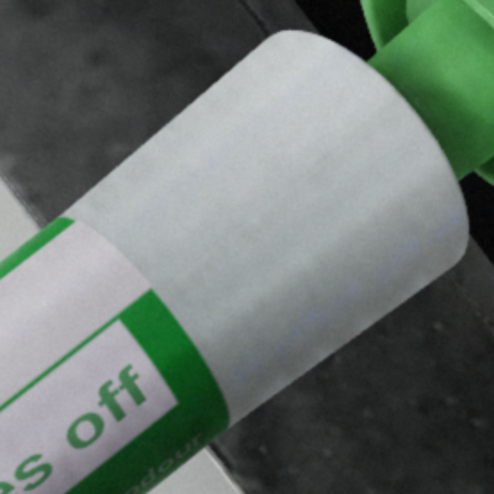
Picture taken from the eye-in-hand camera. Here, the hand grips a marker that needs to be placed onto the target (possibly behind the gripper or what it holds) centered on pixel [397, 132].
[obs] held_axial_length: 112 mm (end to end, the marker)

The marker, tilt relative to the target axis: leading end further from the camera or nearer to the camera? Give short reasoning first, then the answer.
If it were straight, the marker would be seen about 71° from end-on
It's seen about 66° from end-on
Its back end leans 71 - 66 = 5° nearer to the camera, so its leading end points further from the camera
Final answer: further
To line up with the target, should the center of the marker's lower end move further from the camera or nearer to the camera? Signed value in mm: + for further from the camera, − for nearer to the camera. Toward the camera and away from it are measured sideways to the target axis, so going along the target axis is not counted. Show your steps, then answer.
Leading end at (360, 151), target at (397, 132)
Gap along the axis ≈ 2.4 mm
Pushed straight on, it lands at (389, 128)
Its miss has a component of 3.3 px further from the camera
Scale that way ≈ 5.75 px/mm
Offset = 3.3 / 5.75 = 0.6 mm
Final answer: -0.6
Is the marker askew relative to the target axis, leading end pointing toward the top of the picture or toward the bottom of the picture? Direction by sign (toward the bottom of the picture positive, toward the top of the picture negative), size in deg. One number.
0
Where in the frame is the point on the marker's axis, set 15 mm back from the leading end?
(183, 290)
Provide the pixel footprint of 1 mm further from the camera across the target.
5.8
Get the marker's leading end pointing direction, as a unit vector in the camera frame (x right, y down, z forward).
[0.79, -0.61, 0.09]
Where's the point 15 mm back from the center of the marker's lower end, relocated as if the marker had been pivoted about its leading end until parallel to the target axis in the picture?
(180, 293)
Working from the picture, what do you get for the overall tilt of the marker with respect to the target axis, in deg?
5
